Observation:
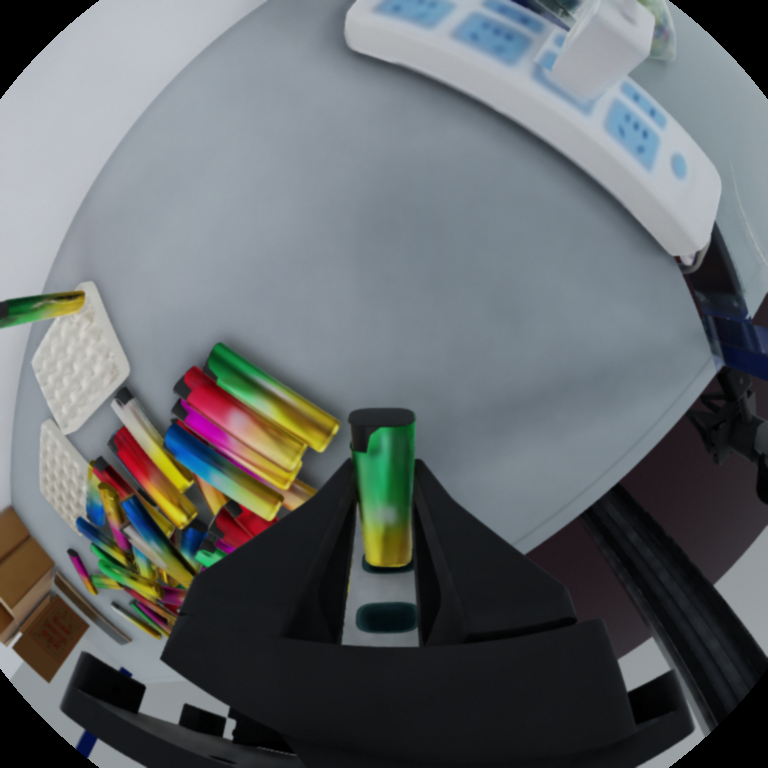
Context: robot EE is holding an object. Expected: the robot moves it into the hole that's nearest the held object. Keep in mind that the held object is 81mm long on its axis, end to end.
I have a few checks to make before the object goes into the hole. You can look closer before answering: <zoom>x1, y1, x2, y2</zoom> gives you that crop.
<zoom>270, 430, 490, 650</zoom>
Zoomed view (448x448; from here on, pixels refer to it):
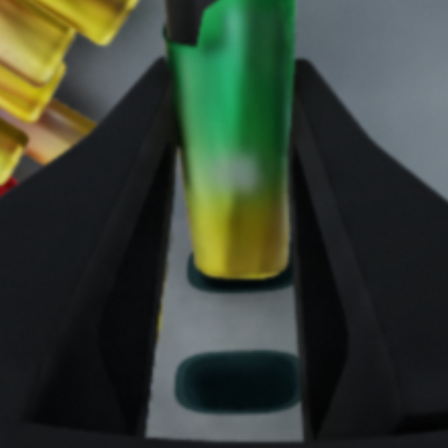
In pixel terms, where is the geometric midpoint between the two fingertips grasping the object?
x=233, y=84
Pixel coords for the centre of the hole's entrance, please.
x=244, y=265
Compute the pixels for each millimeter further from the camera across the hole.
3.4
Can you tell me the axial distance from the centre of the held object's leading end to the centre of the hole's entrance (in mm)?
8
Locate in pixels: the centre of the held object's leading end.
x=241, y=262
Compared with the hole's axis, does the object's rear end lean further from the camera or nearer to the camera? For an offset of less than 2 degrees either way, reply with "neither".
neither
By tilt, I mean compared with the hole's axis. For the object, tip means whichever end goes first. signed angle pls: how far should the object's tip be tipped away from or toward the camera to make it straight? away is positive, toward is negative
-2°
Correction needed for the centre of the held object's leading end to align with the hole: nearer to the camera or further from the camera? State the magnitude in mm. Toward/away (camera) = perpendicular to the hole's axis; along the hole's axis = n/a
4 mm further
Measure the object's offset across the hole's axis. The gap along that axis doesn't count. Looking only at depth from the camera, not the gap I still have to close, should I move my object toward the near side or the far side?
Toward the far side.
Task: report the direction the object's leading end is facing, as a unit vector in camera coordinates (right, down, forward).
[0.04, 0.88, 0.47]
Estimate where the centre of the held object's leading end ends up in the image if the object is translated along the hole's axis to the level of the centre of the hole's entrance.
x=245, y=279
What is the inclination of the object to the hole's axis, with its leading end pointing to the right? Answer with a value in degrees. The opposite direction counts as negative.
-5
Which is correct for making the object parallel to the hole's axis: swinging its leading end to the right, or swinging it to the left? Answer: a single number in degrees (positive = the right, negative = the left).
5
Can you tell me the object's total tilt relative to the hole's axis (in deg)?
5
